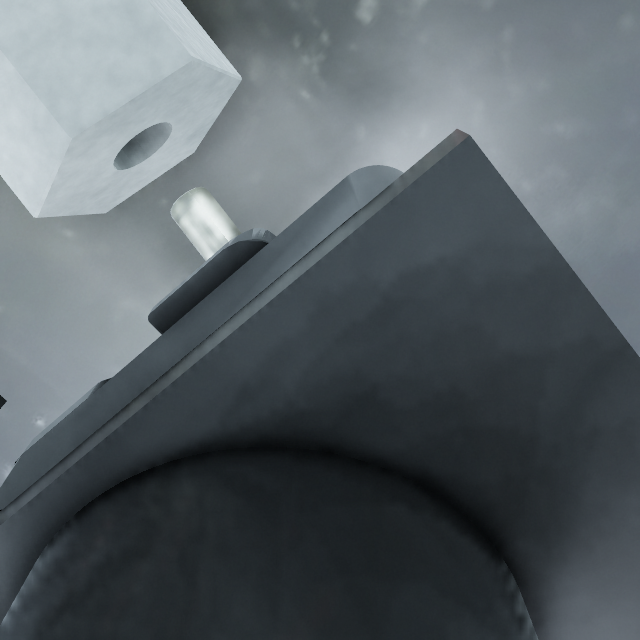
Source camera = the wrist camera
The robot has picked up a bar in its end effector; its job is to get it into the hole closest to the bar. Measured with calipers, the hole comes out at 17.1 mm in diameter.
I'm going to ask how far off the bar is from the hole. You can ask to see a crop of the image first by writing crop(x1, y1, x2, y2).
crop(60, 80, 250, 270)
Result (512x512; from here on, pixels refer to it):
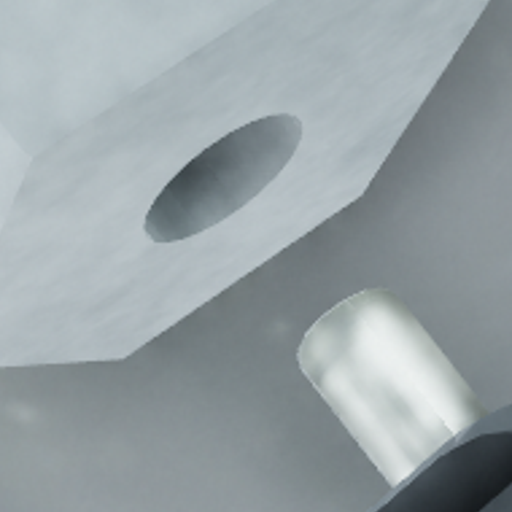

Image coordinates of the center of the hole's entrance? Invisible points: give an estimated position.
(224, 179)

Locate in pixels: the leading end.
(341, 321)

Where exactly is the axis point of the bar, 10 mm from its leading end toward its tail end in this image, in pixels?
(406, 405)

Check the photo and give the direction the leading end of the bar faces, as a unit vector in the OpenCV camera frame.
[-0.61, -0.78, 0.08]

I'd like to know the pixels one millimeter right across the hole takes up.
11.2

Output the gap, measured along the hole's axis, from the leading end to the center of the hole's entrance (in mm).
15 mm

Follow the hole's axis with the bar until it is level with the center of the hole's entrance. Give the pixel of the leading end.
(239, 193)

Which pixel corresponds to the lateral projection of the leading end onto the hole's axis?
(329, 311)

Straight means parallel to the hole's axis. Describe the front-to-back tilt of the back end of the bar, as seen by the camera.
Leaning toward the camera

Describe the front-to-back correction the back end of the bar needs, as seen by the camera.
Leaning away from the camera

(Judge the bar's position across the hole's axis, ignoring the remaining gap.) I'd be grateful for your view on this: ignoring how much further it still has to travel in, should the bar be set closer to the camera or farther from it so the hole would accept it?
closer
